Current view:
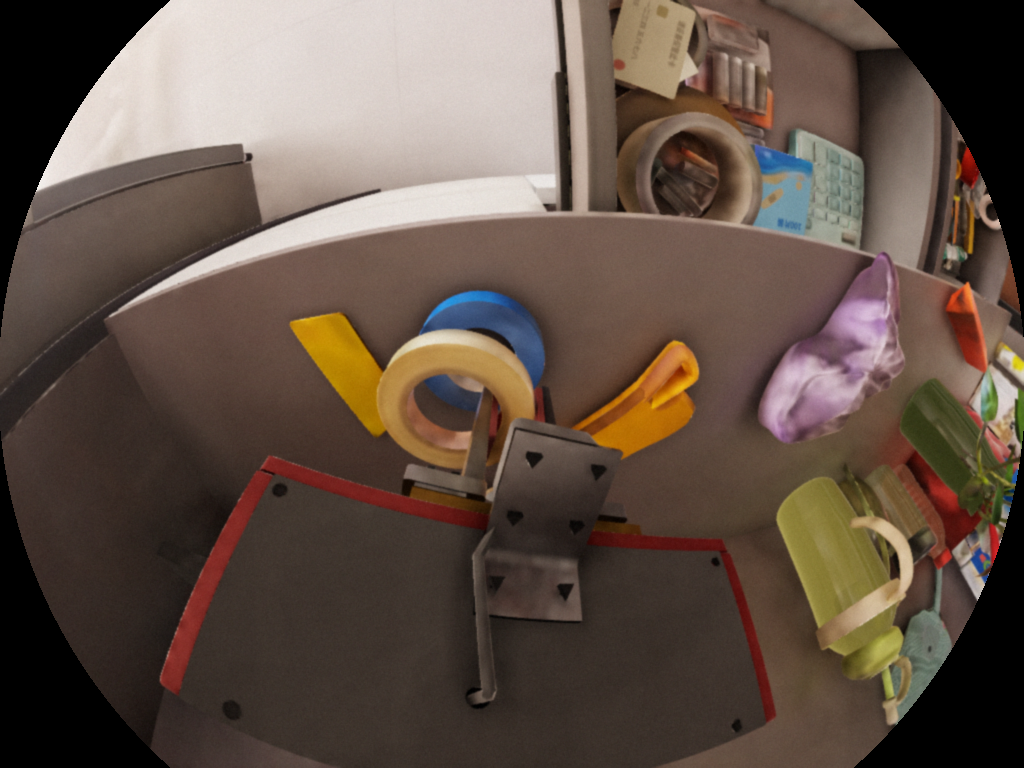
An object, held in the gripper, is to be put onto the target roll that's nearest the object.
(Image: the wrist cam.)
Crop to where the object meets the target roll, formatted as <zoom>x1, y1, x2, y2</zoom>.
<zoom>330, 260, 580, 510</zoom>
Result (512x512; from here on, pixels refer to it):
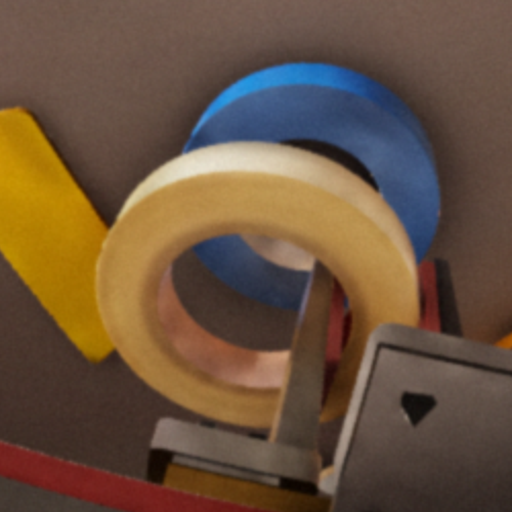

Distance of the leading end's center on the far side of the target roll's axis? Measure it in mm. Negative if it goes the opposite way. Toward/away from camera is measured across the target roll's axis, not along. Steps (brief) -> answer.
Leading end at x=261, y=282, target roll at x=305, y=208
Gap along the axis ≈ 30.3 mm
Pushed straight on, it lands at x=277, y=213
Its miss has a component of 10.2 px farther from the camera
Scale that way ≈ 3.17 px/mm
Offset = 10.2 / 3.17 = 3.2 mm
Answer: 3.2

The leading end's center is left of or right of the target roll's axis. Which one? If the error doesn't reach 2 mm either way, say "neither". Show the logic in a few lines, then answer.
Leading end at x=261, y=282, target roll at x=305, y=208
Gap along the axis ≈ 30.3 mm
Pushed straight on, it lands at x=277, y=213
Its miss has a component of 26.9 px left
Scale that way ≈ 3.75 px/mm
Offset = 26.9 / 3.75 = 7.2 mm
Answer: Left
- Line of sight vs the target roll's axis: 32°
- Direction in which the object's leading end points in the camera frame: [0.02, -0.57, 0.82]
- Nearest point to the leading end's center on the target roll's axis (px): x=293, y=277
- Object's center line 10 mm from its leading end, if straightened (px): x=255, y=309
